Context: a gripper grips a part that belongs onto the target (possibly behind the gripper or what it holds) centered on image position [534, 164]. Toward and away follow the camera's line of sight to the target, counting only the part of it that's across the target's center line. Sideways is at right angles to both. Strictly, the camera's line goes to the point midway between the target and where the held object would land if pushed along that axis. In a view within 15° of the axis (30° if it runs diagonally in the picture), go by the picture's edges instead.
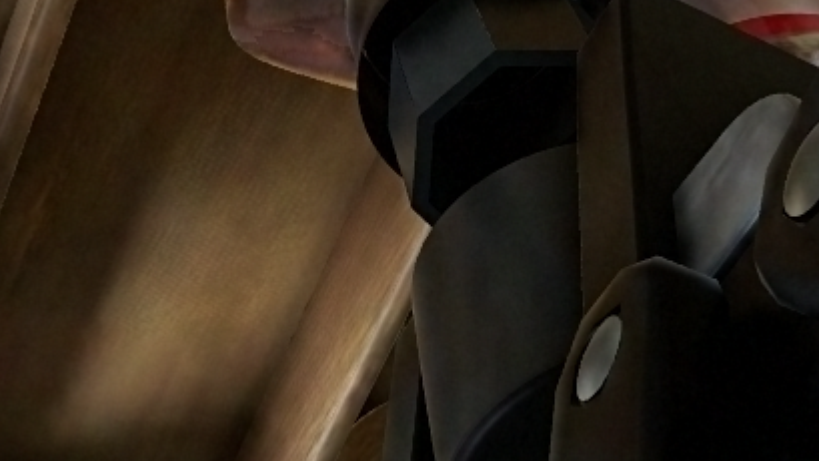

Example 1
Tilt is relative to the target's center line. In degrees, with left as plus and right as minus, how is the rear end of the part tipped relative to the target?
+5°
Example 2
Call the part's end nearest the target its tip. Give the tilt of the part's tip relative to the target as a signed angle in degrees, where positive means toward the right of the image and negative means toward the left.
+5°
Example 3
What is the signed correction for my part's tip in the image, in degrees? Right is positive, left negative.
-5°
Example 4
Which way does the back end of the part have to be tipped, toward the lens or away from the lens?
Toward the lens
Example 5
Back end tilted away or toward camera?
away
